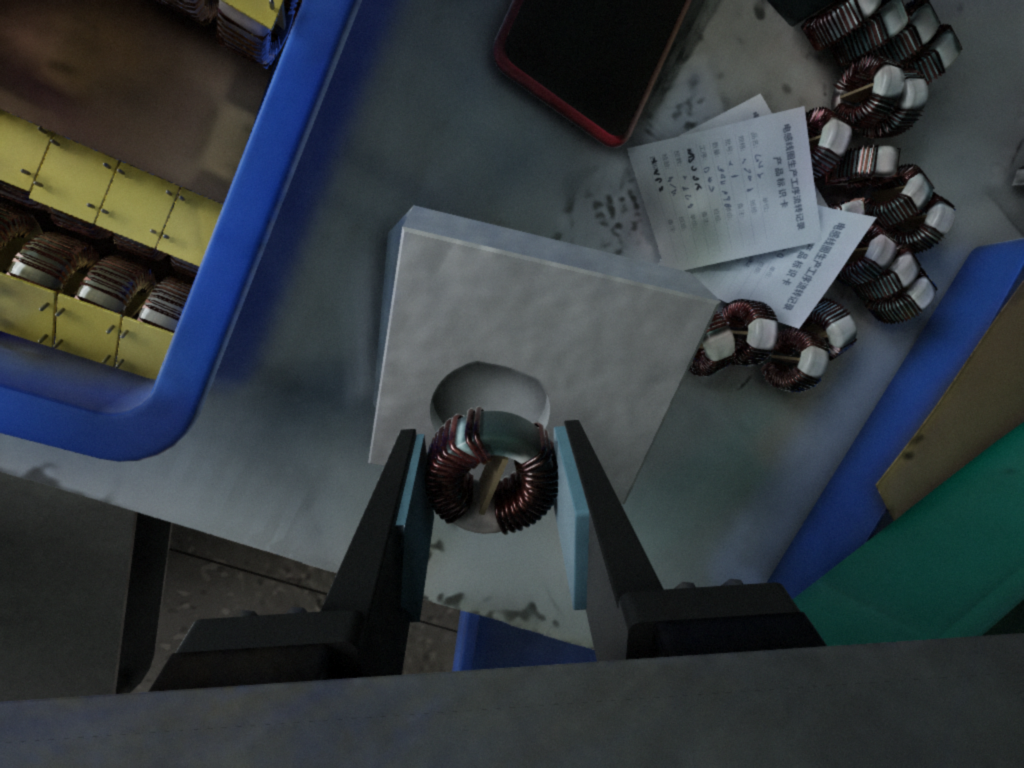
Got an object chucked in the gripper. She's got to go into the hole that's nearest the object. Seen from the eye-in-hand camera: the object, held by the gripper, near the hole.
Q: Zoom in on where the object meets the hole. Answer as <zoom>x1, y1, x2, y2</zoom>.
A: <zoom>350, 230, 630, 510</zoom>
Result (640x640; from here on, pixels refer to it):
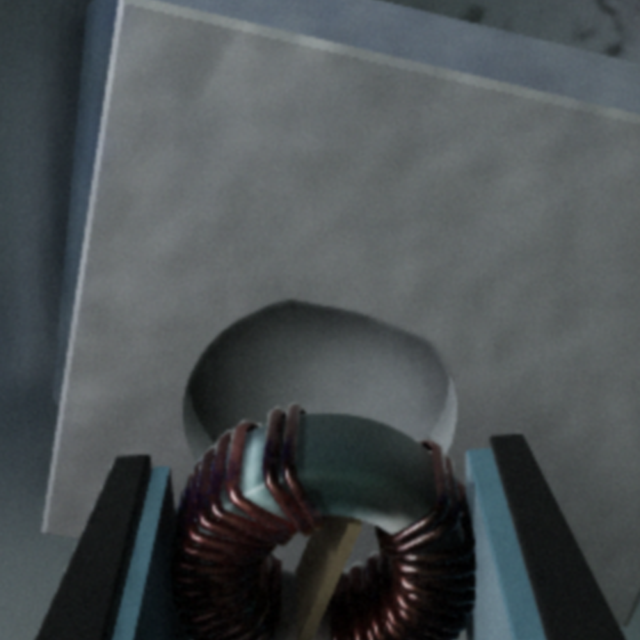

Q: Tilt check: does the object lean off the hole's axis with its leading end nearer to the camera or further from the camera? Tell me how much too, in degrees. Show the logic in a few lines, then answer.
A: If it were straight, the object would be seen about 38° from end-on
It's seen about 39° from end-on
Its back end leans 39 - 38 = 1° further from the camera, so its leading end points nearer to the camera
Answer: 1 degree nearer

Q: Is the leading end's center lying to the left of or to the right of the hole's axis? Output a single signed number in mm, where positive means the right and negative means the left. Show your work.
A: Leading end at (323, 508), hole at (320, 418)
Gap along the axis ≈ 29.1 mm
Pushed straight in, it lands at (321, 387)
Its miss has a component of 1.3 px to the right
Scale that way ≈ 6.66 px/mm
Offset = 1.3 / 6.66 = 0.2 mm
Answer: 0.2

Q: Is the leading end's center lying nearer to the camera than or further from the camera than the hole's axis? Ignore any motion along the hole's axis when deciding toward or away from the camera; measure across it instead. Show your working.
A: Leading end at (323, 508), hole at (320, 418)
Gap along the axis ≈ 29.1 mm
Pushed straight in, it lands at (321, 387)
Its miss has a component of 30.5 px nearer to the camera
Scale that way ≈ 5.59 px/mm
Offset = 30.5 / 5.59 = 5.5 mm
Answer: Nearer

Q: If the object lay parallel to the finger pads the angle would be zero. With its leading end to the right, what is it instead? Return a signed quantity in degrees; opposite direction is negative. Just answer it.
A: 0
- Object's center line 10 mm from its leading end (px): (325, 560)
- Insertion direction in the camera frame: [-0.05, -0.51, 0.86]
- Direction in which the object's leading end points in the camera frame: [-0.05, -0.52, 0.85]
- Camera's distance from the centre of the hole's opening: 18.2 cm
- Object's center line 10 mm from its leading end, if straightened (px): (325, 559)
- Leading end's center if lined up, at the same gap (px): (323, 541)
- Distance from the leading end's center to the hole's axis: 5.5 mm
